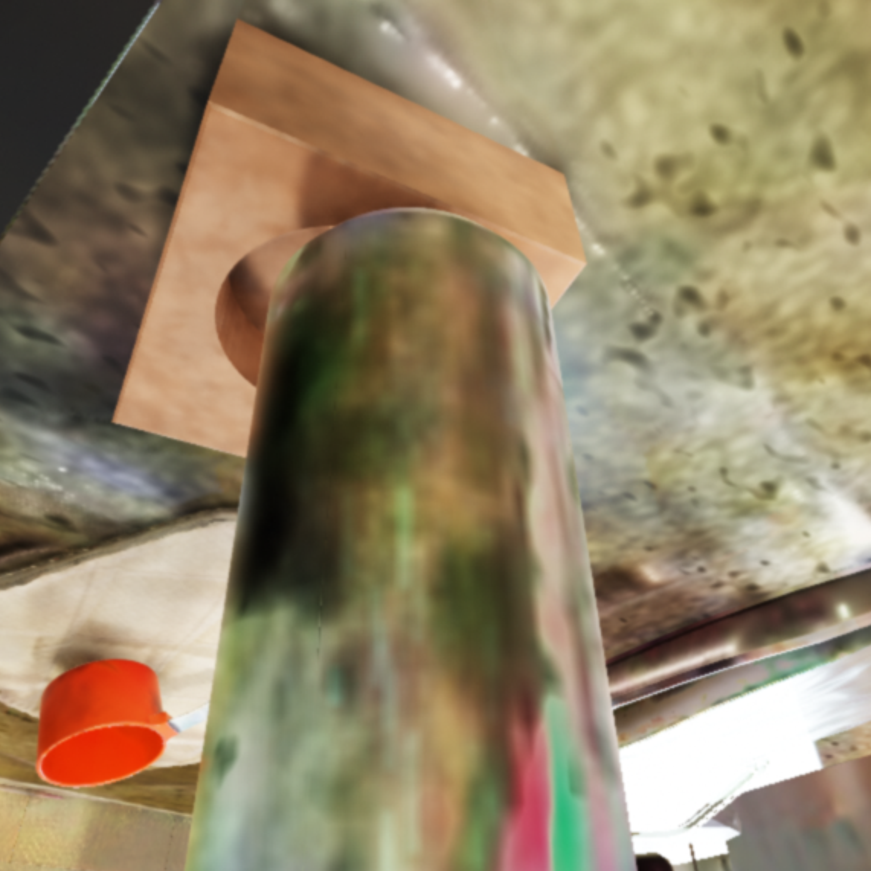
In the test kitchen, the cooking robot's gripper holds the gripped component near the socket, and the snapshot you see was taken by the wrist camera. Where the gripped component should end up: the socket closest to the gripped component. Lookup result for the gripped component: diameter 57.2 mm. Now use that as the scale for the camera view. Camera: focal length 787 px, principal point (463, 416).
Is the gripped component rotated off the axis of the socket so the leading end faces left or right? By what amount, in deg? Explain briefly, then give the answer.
Leading end at (411, 300)
50 mm back along its center line: (412, 505)
If it were straight, that would be at (413, 490)
The difference has a component of 0.6 px right
At about 5.86 px/mm, that's 0.6 / 5.86 = 0.1 mm
Its back end leans asin(0.1 / 50) = 0° that way
So: 0°
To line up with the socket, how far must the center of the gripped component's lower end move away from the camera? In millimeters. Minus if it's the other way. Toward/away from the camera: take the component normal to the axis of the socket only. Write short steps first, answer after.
Leading end at (411, 300), socket at (345, 333)
Gap along the axis ≈ 10.1 mm
Pushed straight in, it lands at (411, 271)
Its miss has a component of 65.0 px closer to the camera
Scale that way ≈ 3.42 px/mm
Offset = 65.0 / 3.42 = 19.0 mm
So: +19.0
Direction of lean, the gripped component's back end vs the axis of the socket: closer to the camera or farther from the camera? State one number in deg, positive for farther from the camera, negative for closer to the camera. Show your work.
If it were straight, the gripped component would be seen about 39° from end-on
It's seen about 44° from end-on
Its back end leans 44 - 39 = 5° farther from the camera, so its leading end points closer to the camera
So: +5
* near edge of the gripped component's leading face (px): (419, 202)
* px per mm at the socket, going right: 4.3
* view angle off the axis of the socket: 42°
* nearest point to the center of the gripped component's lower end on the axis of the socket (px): (343, 362)
